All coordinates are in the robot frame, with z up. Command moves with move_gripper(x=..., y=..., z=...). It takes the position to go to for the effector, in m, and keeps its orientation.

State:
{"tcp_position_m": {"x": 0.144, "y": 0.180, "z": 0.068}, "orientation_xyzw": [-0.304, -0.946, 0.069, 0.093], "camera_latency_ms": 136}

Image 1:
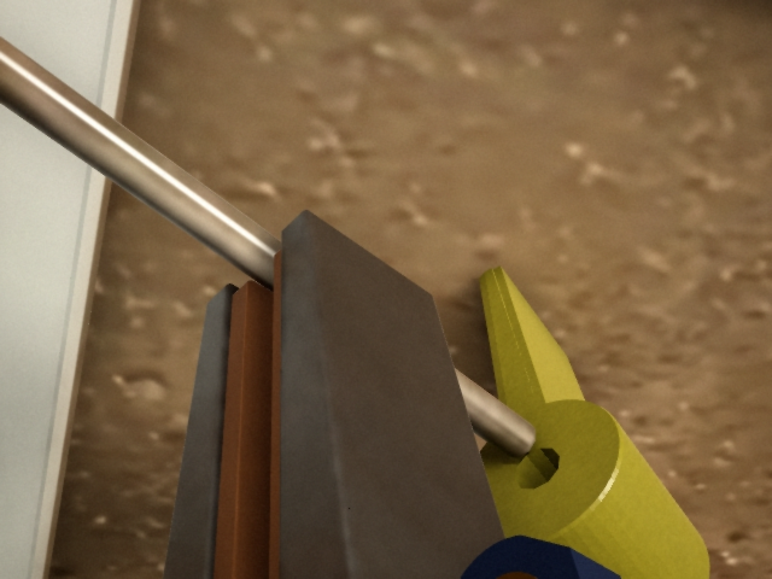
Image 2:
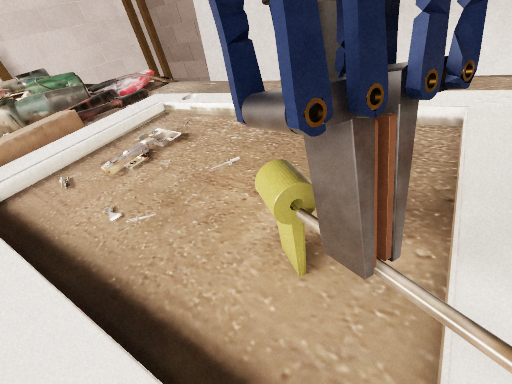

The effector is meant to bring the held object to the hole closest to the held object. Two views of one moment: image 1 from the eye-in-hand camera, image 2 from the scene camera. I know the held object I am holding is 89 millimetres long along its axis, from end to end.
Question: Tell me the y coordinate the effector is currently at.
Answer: 0.180 m
